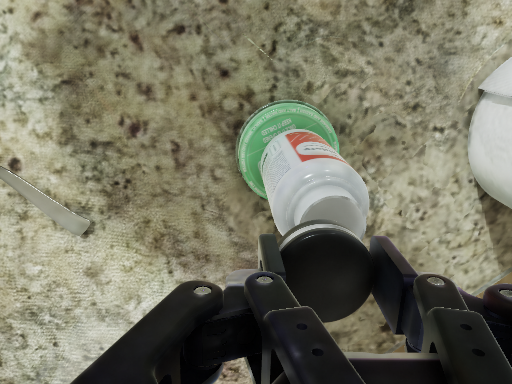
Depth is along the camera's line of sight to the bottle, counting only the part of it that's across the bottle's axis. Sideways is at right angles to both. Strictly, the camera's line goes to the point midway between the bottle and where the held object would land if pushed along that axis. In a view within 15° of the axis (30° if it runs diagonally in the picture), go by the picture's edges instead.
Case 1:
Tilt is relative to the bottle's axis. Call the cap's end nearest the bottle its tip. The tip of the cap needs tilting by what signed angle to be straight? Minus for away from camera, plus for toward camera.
+5.2°
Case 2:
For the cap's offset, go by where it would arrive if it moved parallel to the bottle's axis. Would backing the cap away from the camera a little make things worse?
Yes
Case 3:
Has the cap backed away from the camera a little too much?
Yes
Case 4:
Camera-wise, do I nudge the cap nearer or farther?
nearer
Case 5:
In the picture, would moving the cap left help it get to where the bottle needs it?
No
